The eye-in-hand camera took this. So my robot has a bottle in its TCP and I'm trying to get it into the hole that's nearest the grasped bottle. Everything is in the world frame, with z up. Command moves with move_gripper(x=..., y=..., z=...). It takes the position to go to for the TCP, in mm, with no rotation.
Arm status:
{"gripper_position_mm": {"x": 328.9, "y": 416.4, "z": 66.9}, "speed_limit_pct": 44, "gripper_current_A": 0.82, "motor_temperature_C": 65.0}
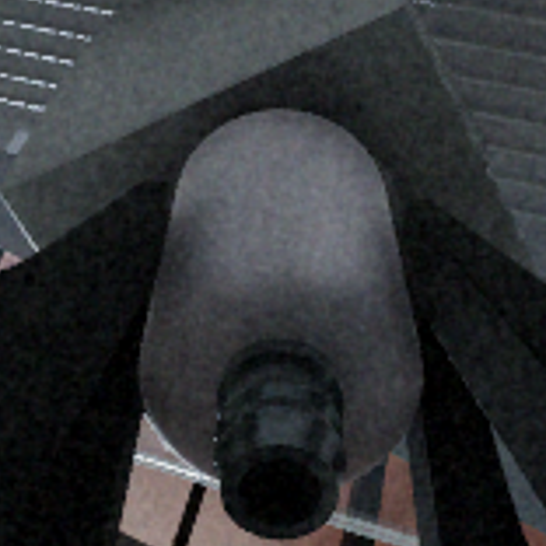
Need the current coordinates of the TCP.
{"x": 328.9, "y": 416.4, "z": 66.9}
